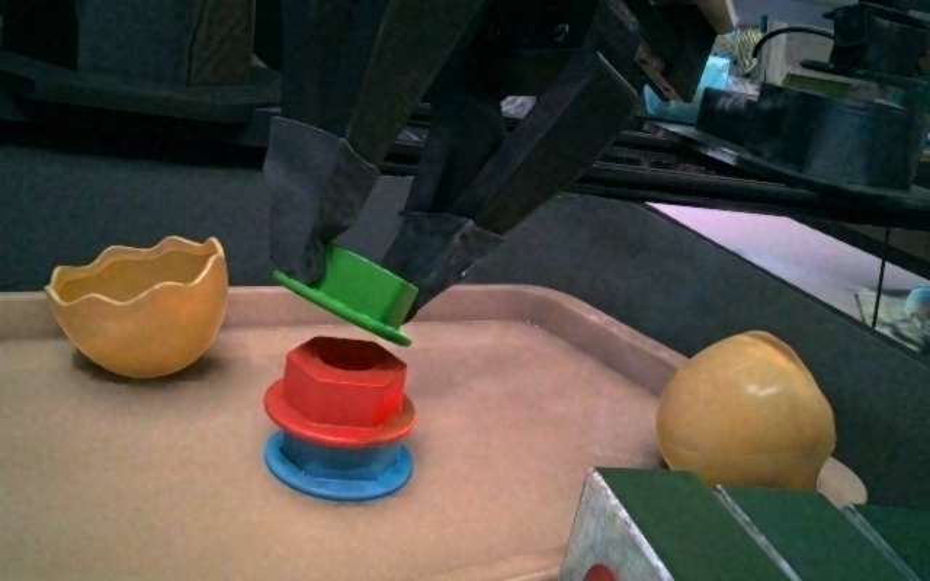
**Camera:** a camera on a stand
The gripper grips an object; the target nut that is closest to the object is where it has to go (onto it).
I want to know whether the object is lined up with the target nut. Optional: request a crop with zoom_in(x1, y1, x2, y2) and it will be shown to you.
zoom_in(200, 220, 470, 490)
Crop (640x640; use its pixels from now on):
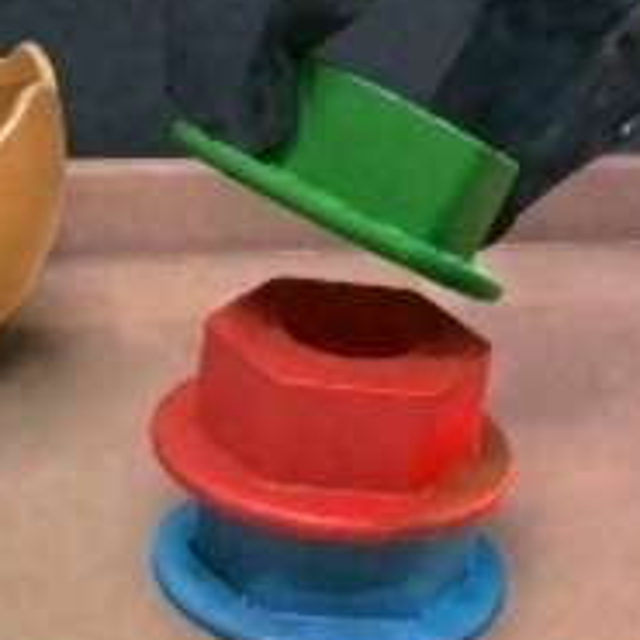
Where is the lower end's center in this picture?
[332, 223]
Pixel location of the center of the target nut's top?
[351, 327]
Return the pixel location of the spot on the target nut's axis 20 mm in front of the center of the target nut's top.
[382, 127]
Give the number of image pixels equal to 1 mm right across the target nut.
10.8
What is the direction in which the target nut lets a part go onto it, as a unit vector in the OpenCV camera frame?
[-0.18, 0.93, 0.31]
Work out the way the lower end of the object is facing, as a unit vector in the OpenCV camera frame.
[-0.46, 0.88, -0.04]
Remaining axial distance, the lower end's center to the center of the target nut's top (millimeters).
8 mm
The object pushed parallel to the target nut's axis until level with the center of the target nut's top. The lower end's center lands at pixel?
[320, 304]
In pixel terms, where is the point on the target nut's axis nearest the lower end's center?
[364, 245]
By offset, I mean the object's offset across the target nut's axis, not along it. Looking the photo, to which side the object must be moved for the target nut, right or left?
Right
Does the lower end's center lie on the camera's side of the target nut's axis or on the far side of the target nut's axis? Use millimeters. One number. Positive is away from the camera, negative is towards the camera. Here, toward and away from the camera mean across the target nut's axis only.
4
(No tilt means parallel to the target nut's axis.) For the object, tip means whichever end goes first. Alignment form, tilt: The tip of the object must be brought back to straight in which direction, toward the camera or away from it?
The tip must be brought back 18° away from the camera.
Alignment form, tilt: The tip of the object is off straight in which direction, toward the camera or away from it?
The tip is off straight by 18° toward the camera.
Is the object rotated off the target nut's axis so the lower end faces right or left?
left
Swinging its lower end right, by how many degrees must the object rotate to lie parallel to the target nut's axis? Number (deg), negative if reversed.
19
